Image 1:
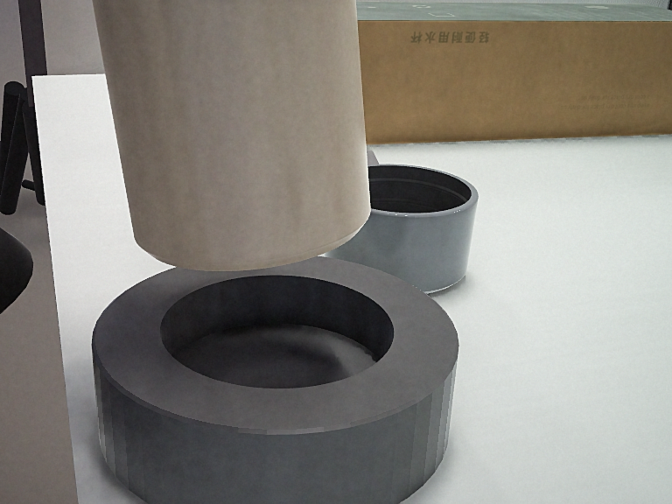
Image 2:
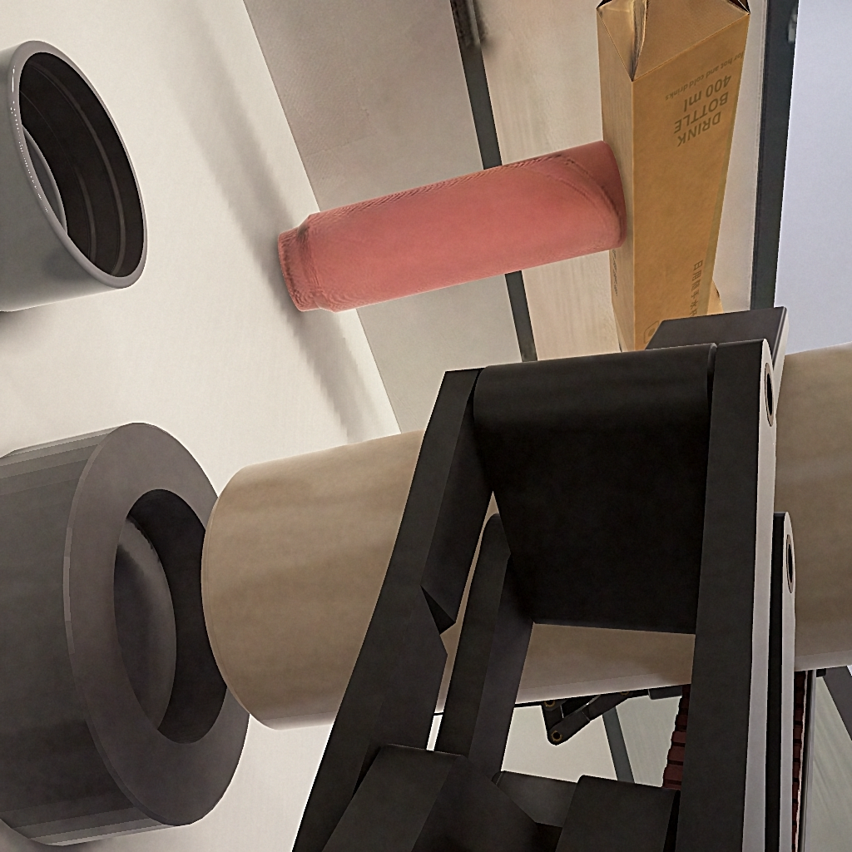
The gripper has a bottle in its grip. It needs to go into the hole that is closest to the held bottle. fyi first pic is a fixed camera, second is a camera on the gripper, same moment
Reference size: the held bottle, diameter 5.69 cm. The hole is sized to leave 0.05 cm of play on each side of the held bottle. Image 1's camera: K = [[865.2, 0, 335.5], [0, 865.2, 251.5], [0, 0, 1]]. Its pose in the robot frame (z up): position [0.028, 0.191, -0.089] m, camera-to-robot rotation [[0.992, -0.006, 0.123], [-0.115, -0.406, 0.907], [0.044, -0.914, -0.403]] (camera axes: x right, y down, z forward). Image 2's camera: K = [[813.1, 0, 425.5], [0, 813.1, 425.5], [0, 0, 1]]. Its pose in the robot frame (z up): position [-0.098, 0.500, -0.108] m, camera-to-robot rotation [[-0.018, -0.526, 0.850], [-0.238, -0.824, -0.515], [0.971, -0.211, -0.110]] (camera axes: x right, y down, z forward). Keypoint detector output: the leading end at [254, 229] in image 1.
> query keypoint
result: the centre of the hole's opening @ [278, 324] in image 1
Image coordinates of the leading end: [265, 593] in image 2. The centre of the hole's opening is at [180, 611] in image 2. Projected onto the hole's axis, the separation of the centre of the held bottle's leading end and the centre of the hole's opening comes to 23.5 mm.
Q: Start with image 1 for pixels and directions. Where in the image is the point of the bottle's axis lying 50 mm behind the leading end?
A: [228, 18]
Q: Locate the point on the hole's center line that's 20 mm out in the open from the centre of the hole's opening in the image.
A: [279, 251]
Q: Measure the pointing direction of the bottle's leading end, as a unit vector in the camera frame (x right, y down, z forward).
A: [0.08, 0.93, 0.36]
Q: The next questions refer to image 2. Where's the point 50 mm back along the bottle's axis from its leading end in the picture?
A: [486, 558]
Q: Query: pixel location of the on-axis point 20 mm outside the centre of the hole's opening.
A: [262, 595]
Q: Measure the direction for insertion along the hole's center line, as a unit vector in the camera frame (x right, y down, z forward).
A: [-0.97, 0.21, 0.11]
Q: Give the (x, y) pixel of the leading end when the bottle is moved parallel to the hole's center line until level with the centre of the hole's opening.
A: [164, 613]
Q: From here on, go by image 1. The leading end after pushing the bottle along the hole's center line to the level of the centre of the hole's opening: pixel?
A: [254, 315]
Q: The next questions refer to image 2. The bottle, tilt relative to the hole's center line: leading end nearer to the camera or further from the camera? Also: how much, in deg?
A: Further, 7°
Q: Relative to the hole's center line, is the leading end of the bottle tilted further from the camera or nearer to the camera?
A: Further
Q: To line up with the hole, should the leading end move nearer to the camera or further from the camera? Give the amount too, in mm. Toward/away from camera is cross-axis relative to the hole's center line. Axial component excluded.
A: Further, 7.8 mm
